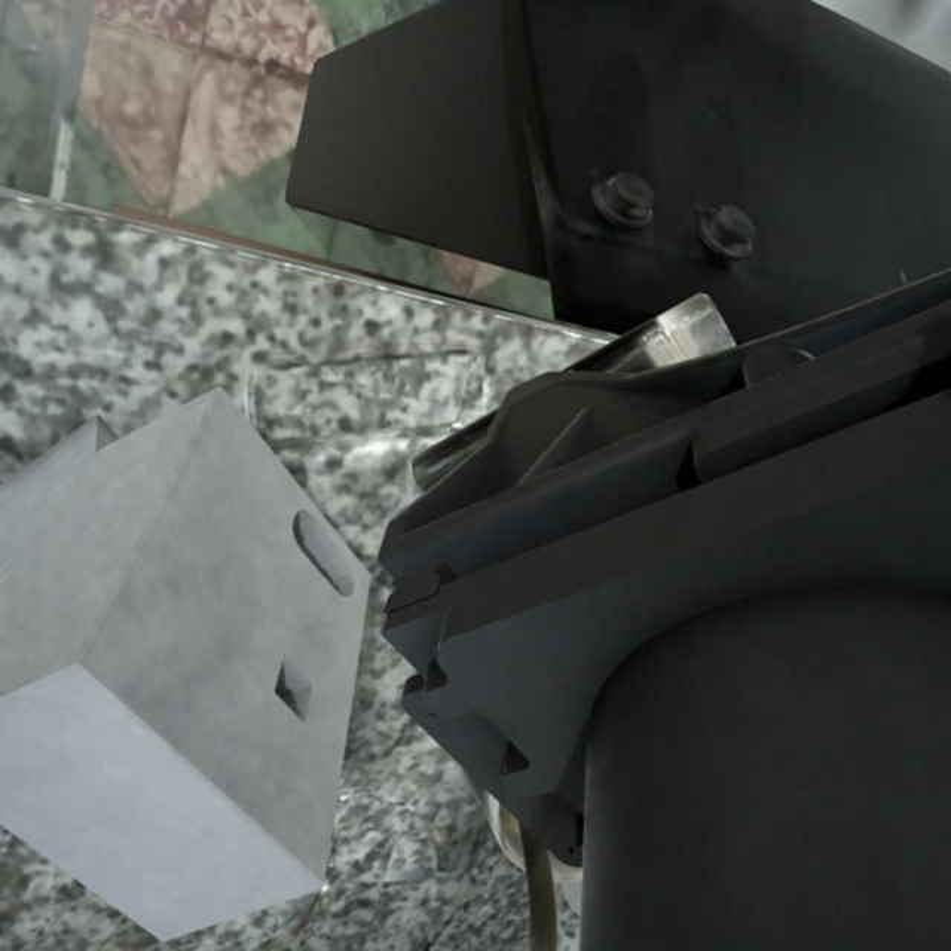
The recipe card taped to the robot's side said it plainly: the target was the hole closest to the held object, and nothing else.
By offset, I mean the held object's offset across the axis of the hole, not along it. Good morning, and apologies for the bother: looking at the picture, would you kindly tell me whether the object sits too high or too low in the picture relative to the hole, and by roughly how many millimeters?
Too high, by 1.6 mm
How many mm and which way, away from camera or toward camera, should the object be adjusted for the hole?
2.5 mm away from the camera.
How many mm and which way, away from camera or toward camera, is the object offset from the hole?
2.5 mm toward the camera.
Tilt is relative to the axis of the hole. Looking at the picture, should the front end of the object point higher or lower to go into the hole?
higher
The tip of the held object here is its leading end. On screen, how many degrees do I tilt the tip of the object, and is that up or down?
5°, up
